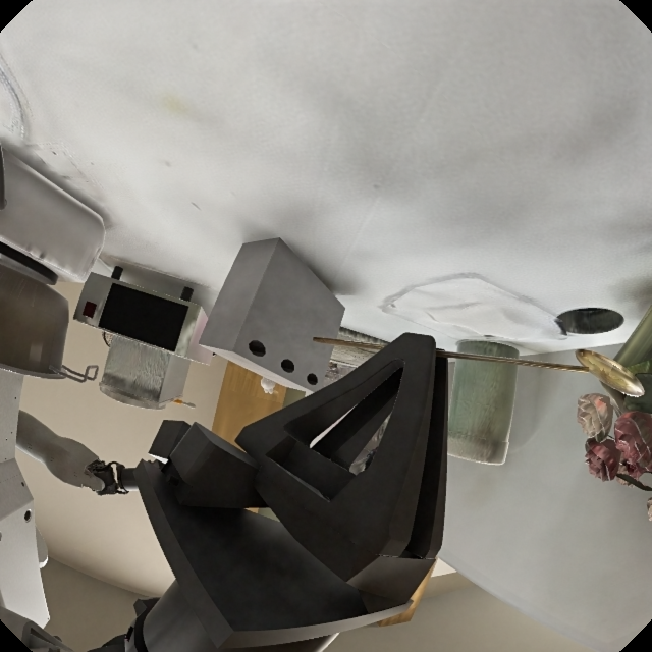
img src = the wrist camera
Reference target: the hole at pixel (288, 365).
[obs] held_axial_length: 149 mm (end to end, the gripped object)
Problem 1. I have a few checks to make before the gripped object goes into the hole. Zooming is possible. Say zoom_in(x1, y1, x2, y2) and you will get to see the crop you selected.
zoom_in(240, 260, 380, 400)
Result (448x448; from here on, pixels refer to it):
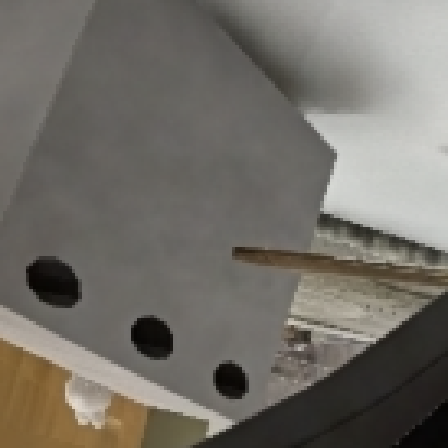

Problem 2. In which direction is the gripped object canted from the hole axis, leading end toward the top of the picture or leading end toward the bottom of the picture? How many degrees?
0.8° up

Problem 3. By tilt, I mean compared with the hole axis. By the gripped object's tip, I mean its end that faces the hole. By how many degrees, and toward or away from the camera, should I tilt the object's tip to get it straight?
11.7 degrees, toward the camera.

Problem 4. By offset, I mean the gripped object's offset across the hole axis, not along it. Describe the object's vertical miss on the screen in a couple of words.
Too far up

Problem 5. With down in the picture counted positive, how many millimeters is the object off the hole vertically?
-16.6 mm

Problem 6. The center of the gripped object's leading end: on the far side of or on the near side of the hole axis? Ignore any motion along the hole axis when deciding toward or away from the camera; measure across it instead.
Near side
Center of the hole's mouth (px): (153, 338)
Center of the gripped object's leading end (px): (236, 254)
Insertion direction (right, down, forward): [-0.83, -0.07, 0.55]
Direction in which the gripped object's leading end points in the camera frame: [-0.70, -0.05, 0.71]
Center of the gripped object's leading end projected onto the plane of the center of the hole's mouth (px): (157, 244)
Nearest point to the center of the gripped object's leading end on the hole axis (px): (230, 353)
